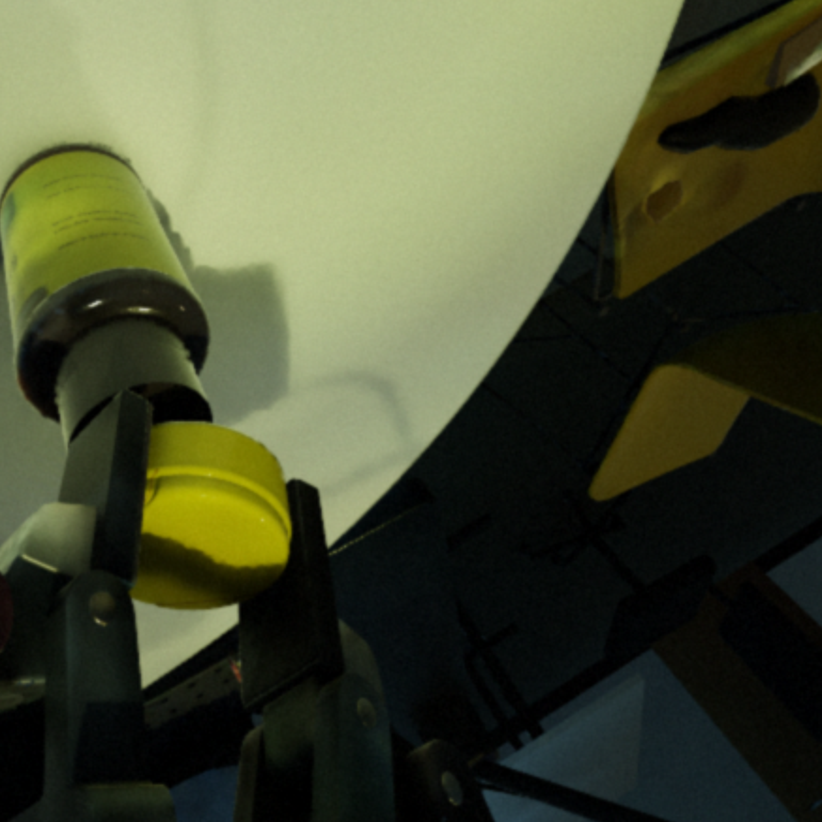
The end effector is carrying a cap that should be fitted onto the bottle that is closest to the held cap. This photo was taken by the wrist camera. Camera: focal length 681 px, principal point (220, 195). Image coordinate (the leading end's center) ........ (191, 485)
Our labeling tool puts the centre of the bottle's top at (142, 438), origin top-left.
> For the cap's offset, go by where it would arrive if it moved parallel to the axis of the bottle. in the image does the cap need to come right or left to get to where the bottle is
left
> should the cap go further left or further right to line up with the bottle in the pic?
further left
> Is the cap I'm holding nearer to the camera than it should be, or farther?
It's farther than it should be.
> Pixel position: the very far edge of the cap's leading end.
(207, 540)
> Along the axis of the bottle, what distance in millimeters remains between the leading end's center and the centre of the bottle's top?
12 mm
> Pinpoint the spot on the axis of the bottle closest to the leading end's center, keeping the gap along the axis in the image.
(156, 484)
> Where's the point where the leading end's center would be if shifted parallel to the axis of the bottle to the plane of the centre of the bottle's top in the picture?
(175, 441)
